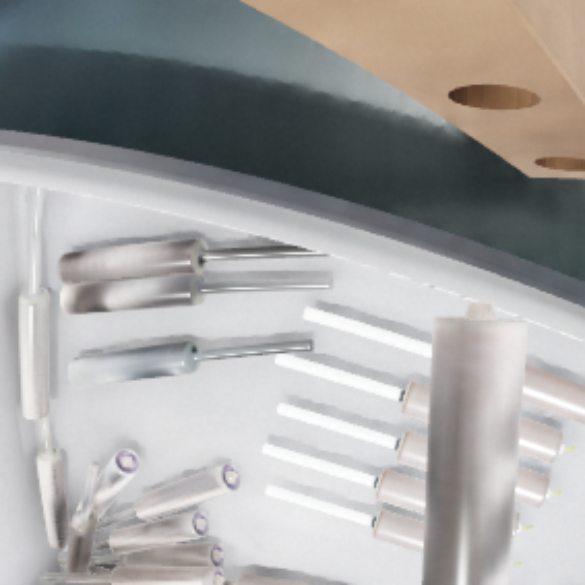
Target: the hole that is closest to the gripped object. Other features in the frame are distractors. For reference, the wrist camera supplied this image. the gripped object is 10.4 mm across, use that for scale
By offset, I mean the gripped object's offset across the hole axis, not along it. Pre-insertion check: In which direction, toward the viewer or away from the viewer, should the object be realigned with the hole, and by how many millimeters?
Away from the viewer, 8.8 mm
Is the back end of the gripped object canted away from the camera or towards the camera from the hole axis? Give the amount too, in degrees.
Away, 0.8°
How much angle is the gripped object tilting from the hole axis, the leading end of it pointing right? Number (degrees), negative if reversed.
0.2
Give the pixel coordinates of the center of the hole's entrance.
(494, 97)
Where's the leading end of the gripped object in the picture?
(481, 301)
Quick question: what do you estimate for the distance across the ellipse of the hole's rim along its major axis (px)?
92 px
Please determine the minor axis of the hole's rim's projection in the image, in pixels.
25 px
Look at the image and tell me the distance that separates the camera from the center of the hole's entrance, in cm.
9.9 cm
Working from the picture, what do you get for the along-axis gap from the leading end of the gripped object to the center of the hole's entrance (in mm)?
26.5 mm
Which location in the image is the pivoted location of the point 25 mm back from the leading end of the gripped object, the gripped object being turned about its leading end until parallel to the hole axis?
(469, 518)
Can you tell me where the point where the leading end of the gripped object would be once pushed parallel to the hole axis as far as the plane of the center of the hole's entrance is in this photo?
(493, 76)
